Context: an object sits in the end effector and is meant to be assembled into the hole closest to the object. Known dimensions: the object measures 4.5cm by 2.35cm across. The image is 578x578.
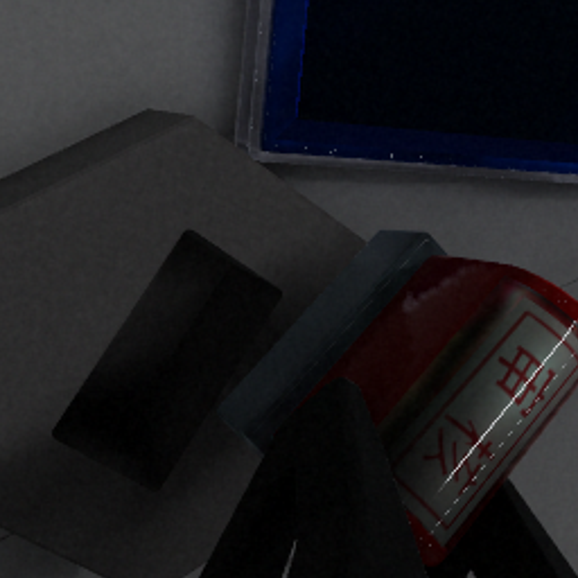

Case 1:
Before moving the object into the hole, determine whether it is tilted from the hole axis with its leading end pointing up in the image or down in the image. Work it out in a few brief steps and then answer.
Leading end at (343, 360)
50 mm back along its center line: (490, 418)
If it were straight, that would be at (512, 465)
The difference has a component of 49.2 px up in the image
At about 7.35 px/mm, that's 49.2 / 7.35 = 6.7 mm
Its rear end leans asin(6.7 / 50) = 8° that way, so its leading end points down in the image
So: down
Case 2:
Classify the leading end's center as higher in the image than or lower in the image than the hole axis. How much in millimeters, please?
higher, 5.4 mm
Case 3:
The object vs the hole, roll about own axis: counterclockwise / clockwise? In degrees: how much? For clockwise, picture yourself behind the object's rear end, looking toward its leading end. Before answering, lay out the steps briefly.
Across its leading end, its midline runs from (258, 456) to (422, 270)
Matched to the hole, that would run from (279, 473) to (403, 254)
So it's rolled about 13° clockwise
So: clockwise, 13°
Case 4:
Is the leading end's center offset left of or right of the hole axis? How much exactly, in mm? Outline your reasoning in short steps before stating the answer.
Leading end at (343, 360), hole at (172, 360)
Gap along the axis ≈ 29.2 mm
Pushed straight in, it lands at (280, 321)
Its miss has a component of 109.4 px right
Scale that way ≈ 4.64 px/mm
Offset = 109.4 / 4.64 = 23.6 mm
So: right, 23.6 mm
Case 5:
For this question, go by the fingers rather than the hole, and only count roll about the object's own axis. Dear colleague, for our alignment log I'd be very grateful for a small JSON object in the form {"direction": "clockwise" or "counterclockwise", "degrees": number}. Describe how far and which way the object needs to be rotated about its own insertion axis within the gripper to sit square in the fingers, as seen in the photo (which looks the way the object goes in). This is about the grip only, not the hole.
{"direction": "counterclockwise", "degrees": 13}
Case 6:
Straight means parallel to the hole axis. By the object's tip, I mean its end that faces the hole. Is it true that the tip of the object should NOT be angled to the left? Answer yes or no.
no
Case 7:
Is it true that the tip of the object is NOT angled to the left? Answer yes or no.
yes
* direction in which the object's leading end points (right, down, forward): [-0.33, 0.07, 0.94]
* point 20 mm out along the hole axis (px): (203, 391)
